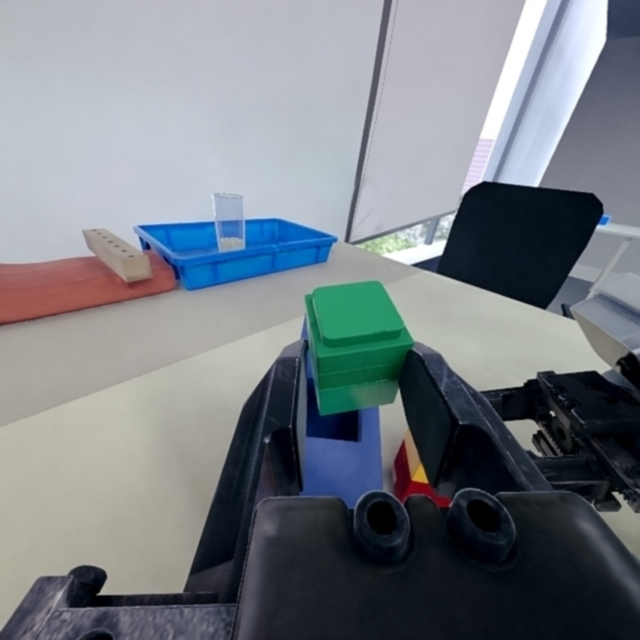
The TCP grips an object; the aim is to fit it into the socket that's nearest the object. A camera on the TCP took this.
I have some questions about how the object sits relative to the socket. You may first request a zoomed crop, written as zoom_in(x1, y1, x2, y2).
zoom_in(250, 210, 490, 450)
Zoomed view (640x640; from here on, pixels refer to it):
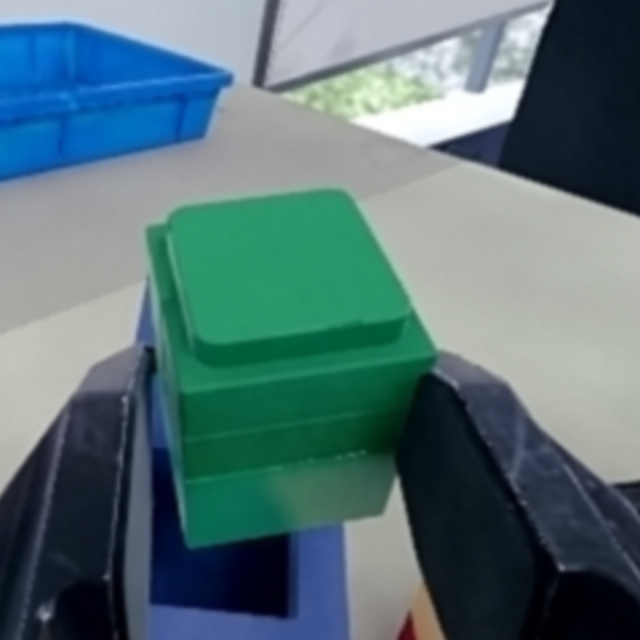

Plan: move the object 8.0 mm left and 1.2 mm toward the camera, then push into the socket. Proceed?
Not yet. Swing the object's back end 4 deg toward the camera, pivoting on its leading end. Twist it 16 deg clockwise, as seen from its back end. Then make that move, and guide it straight in.

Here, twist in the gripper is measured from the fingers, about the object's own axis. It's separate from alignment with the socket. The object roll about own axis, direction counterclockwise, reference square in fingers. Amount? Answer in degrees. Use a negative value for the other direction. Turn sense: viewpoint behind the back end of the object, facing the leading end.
9

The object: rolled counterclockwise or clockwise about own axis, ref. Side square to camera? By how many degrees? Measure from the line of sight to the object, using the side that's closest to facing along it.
Counterclockwise, 18 deg

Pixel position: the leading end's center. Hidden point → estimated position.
[263, 446]

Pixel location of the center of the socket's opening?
[215, 525]

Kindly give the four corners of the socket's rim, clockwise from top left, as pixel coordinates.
[146, 446], [298, 458], [298, 619], [121, 601]

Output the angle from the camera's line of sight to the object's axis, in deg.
34 deg

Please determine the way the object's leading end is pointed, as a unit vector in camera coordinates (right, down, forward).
[0.02, 0.72, 0.69]

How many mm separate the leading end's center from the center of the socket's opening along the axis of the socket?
30.6 mm

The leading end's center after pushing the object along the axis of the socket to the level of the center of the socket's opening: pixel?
[255, 523]
